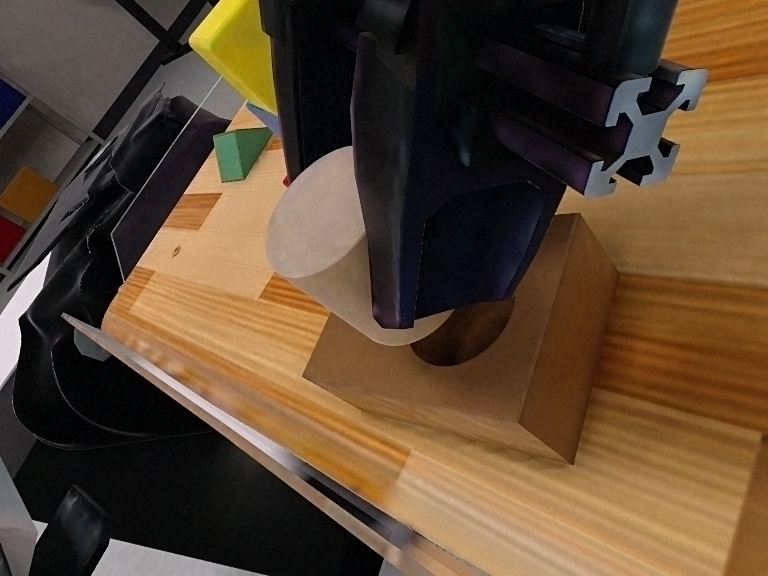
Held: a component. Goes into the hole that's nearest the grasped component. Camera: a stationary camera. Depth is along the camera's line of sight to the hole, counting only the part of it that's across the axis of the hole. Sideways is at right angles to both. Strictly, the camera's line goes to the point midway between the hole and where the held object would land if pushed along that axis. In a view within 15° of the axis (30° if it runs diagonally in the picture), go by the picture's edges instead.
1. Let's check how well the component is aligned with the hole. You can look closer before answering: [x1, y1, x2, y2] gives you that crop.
[260, 90, 580, 410]
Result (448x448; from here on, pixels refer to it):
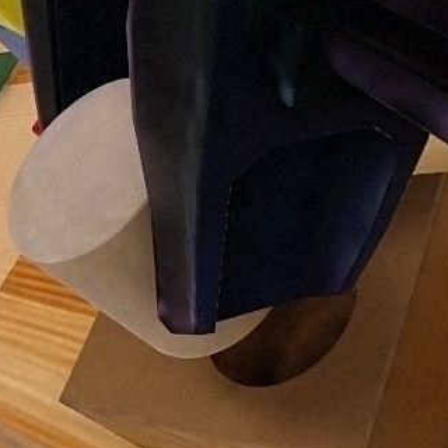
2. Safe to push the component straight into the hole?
No. Tilt the component's back end 5 deg further from the camera, pivoting on its leading end. Shift the component 0.0033 m toward the top of the picture. Then guide it straight in.
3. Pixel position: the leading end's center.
[209, 274]
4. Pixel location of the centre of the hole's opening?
[276, 306]
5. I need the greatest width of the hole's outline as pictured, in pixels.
175
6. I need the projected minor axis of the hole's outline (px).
125
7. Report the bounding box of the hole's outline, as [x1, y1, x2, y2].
[205, 232, 357, 386]
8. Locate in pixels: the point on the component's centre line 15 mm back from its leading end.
[153, 224]
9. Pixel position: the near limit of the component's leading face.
[262, 323]
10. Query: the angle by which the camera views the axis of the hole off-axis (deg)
45
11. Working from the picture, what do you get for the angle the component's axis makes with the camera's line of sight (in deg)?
45
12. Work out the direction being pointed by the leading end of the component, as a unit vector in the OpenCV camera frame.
[0.56, 0.46, 0.69]
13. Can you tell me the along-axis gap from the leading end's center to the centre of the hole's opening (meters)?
0.0150
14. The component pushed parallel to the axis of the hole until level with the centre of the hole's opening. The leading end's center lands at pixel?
[262, 320]
